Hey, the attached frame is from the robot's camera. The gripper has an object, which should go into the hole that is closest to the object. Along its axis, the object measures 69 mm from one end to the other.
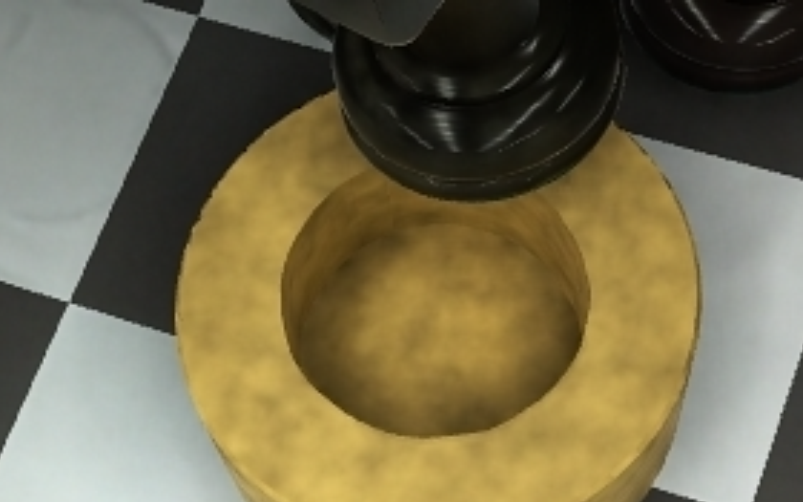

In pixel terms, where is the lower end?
(482, 83)
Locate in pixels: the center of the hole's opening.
(433, 292)
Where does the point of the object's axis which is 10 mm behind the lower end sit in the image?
(469, 18)
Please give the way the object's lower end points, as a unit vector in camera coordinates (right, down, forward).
[0.20, 0.33, 0.92]
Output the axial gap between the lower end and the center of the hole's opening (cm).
0.2
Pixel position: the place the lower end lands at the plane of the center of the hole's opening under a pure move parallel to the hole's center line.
(482, 95)
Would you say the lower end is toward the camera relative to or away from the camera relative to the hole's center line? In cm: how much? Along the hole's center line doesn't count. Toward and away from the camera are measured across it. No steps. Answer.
2.1 cm away
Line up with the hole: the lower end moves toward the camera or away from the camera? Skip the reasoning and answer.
Toward
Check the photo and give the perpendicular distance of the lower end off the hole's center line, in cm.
2.2
